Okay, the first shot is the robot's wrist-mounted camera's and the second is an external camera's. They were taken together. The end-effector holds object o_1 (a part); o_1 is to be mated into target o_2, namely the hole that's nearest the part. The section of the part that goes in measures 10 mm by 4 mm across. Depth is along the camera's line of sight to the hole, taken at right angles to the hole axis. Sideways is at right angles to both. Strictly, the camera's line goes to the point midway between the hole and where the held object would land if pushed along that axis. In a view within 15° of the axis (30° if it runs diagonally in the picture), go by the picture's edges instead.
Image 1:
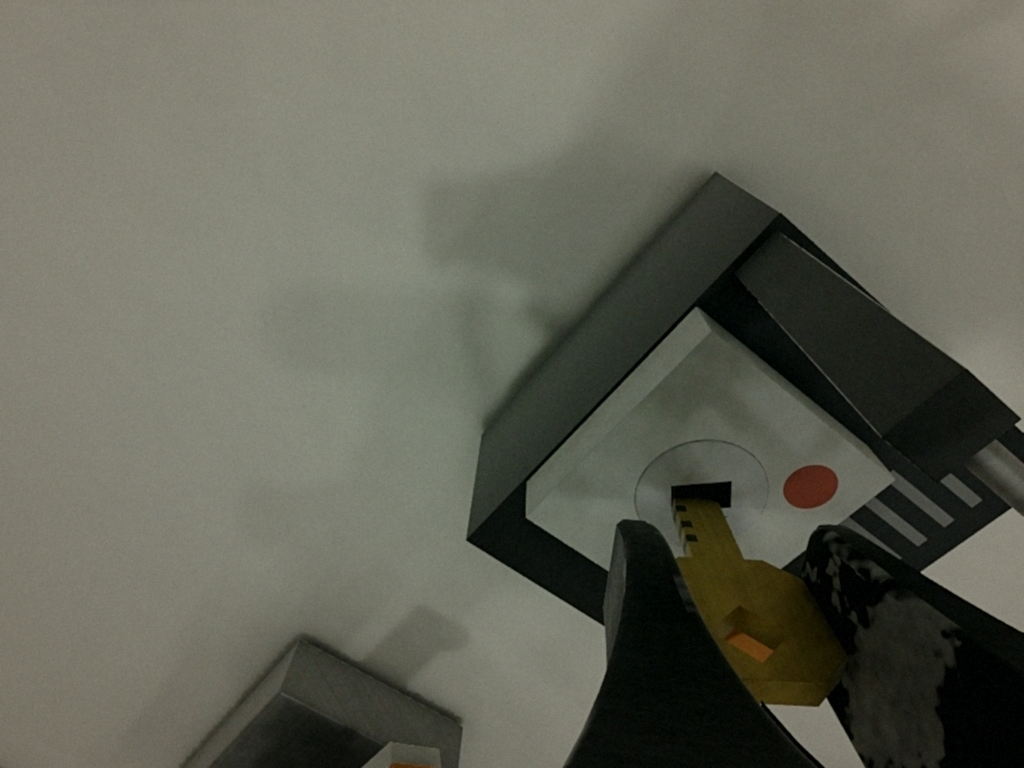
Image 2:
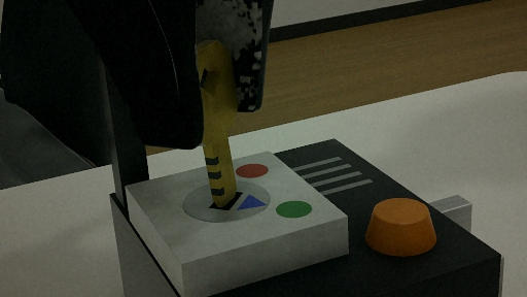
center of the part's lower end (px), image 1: (692, 501)
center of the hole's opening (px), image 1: (701, 496)
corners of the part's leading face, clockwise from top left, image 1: (672, 495), (713, 496), (711, 508), (671, 506)
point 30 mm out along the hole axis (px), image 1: (737, 594)
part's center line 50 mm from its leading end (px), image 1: (758, 672)
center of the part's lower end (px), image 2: (226, 202)
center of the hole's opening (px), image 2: (226, 200)
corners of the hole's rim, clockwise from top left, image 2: (225, 191), (241, 193), (227, 209), (211, 207)
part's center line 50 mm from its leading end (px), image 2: (200, 59)
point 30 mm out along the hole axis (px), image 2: (219, 117)
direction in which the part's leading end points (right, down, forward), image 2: [0.15, 0.91, 0.38]
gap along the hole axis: 0 mm
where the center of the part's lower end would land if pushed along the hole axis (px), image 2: (226, 203)
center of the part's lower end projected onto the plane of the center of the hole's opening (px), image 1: (691, 500)

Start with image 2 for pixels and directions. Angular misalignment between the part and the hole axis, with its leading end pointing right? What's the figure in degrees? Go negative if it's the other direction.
5

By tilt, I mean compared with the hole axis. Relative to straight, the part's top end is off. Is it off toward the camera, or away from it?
away

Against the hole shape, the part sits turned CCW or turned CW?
CW

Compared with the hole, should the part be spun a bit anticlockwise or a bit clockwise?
anticlockwise

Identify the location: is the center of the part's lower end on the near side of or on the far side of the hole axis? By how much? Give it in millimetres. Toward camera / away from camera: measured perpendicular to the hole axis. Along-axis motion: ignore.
near side, 2 mm

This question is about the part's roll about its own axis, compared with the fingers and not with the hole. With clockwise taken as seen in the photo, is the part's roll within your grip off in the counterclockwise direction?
Yes

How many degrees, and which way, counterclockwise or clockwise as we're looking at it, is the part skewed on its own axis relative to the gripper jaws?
3 degrees counterclockwise
